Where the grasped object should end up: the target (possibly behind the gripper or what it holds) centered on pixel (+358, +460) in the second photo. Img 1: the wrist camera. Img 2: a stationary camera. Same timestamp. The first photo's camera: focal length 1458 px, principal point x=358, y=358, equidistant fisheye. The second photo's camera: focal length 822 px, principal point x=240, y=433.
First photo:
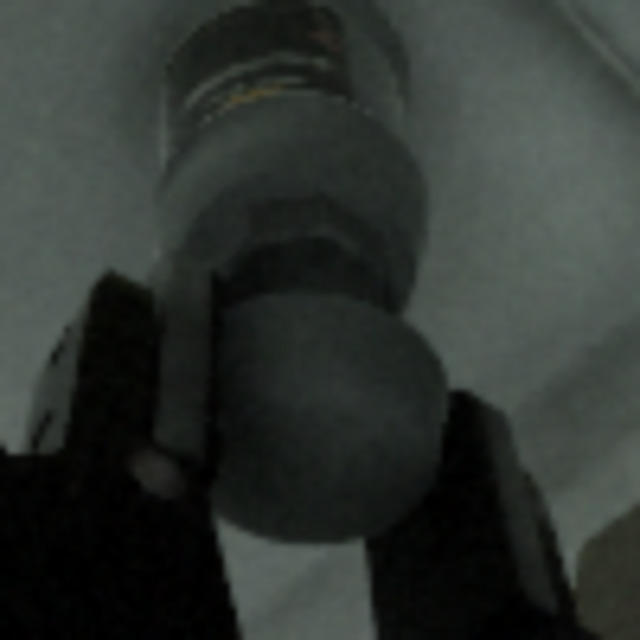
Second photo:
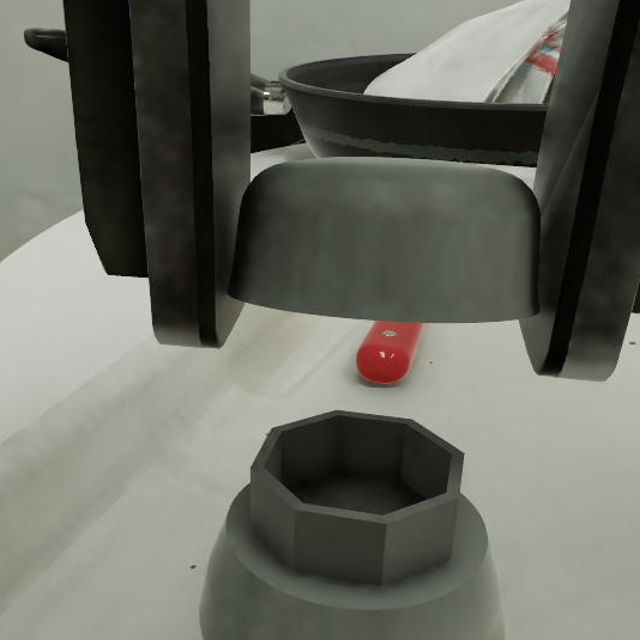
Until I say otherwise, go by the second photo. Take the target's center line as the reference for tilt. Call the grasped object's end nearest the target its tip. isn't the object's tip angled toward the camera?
yes

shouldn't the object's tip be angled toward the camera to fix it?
no

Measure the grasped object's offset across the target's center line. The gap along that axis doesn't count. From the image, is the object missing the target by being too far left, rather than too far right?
No

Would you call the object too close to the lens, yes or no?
Yes

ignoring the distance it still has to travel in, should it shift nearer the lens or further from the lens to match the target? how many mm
further from the lens, 1.5 mm
